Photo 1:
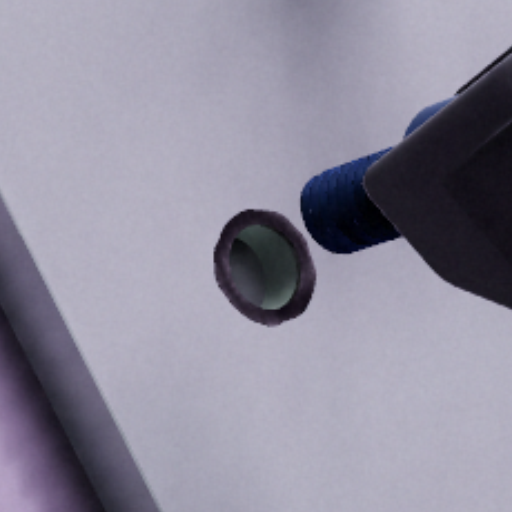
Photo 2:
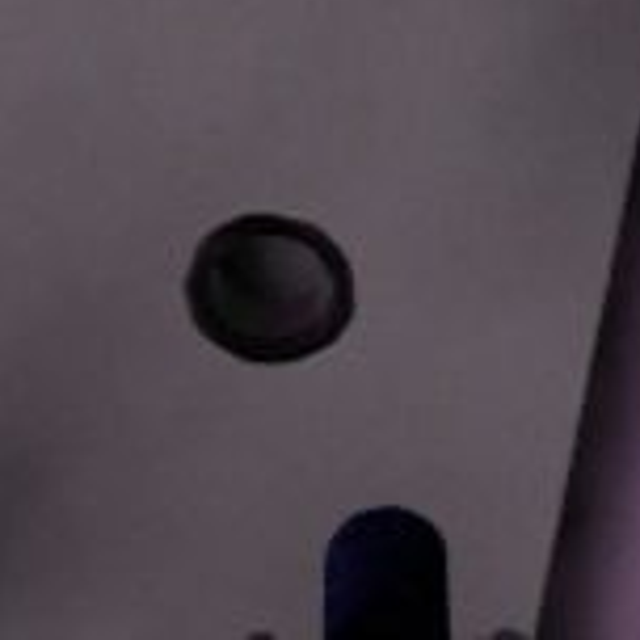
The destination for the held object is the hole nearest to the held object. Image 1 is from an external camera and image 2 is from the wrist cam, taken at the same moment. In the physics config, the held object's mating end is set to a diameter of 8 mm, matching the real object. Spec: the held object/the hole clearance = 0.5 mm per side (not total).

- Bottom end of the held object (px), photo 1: (334, 213)
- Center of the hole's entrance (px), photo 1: (265, 266)
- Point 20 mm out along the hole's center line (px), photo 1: (386, 227)
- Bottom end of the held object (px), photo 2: (386, 555)
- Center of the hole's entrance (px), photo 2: (269, 290)
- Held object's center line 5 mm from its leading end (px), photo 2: (386, 603)
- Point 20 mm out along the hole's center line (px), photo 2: (261, 443)
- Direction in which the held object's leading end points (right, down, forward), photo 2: [0.01, -0.27, 0.96]
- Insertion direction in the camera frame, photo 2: [-0.01, -0.27, 0.96]
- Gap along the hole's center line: 24.5 mm
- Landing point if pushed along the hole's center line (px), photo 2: (381, 355)
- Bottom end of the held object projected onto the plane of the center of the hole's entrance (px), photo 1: (185, 263)
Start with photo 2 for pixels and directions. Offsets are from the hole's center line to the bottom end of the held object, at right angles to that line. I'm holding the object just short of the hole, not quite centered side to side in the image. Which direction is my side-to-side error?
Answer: Rightward.
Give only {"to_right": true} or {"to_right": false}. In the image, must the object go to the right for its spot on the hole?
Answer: {"to_right": false}
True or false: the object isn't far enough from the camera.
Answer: False
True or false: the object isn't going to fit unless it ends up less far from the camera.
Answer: True
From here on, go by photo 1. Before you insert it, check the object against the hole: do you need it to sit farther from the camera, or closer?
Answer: Farther
